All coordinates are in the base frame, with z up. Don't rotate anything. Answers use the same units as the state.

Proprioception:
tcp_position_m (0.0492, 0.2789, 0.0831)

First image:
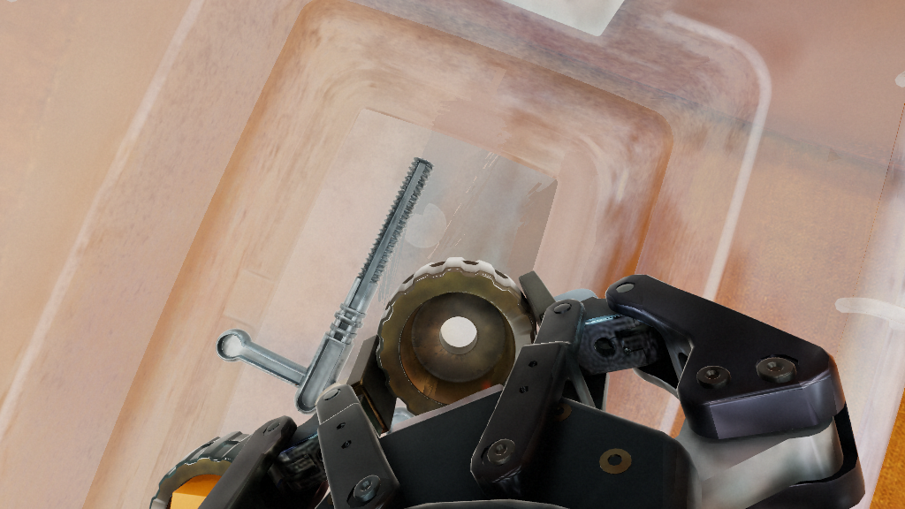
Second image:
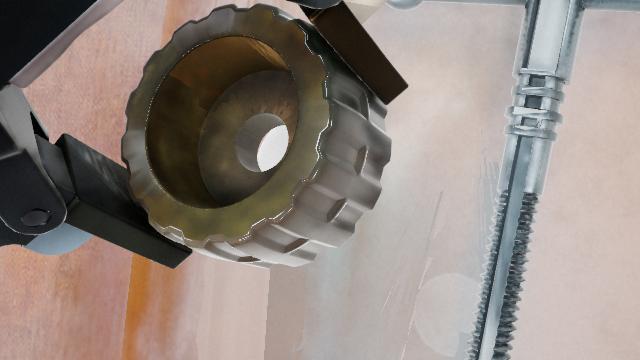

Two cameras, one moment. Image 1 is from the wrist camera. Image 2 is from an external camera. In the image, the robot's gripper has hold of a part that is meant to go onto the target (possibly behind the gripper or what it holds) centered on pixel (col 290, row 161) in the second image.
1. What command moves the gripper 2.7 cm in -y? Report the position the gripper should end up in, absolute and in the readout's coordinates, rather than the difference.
(0.0492, 0.2519, 0.0831)
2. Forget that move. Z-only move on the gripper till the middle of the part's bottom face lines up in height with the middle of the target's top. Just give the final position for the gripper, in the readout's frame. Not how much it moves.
(0.0492, 0.2789, 0.0740)
